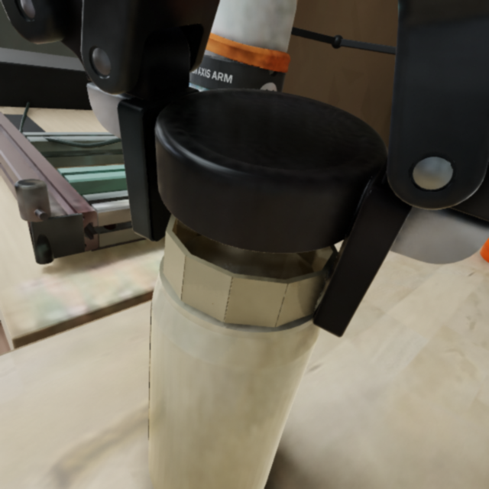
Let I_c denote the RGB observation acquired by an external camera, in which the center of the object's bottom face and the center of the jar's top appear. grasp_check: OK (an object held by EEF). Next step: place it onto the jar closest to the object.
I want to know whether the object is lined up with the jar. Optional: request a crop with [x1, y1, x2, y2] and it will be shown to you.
[80, 80, 370, 370]
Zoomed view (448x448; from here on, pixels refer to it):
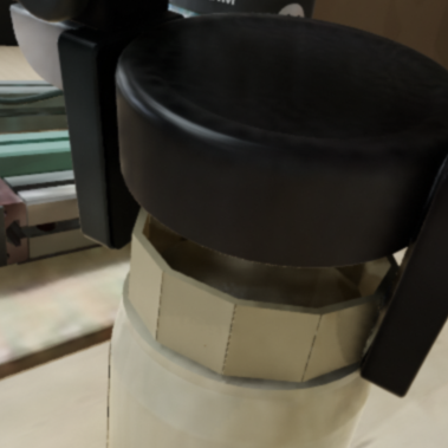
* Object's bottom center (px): (282, 164)
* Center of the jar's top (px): (267, 233)
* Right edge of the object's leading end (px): (438, 193)
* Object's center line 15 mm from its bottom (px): (299, 69)
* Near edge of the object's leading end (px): (262, 266)
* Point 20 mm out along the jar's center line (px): (293, 111)
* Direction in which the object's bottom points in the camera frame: [-0.12, 0.76, 0.64]
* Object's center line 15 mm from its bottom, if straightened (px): (303, 64)
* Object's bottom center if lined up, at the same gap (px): (280, 168)
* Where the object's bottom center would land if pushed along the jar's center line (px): (268, 228)

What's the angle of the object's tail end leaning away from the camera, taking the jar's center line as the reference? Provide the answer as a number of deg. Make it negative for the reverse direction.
-11

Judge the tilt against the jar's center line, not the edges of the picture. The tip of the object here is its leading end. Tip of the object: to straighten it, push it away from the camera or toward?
Toward

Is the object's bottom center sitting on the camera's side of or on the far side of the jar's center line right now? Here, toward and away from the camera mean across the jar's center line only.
Far side

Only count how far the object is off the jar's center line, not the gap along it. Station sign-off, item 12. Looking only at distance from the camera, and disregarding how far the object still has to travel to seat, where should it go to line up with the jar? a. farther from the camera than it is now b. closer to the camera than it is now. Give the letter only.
b

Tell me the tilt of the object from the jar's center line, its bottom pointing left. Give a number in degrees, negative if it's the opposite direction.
-1

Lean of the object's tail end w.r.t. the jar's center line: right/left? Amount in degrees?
Left, 1°
